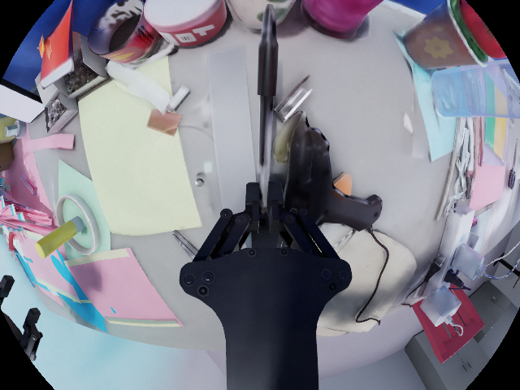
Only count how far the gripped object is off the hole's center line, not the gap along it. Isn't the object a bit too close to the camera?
No
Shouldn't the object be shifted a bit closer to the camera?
Yes
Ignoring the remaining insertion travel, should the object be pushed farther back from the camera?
No.
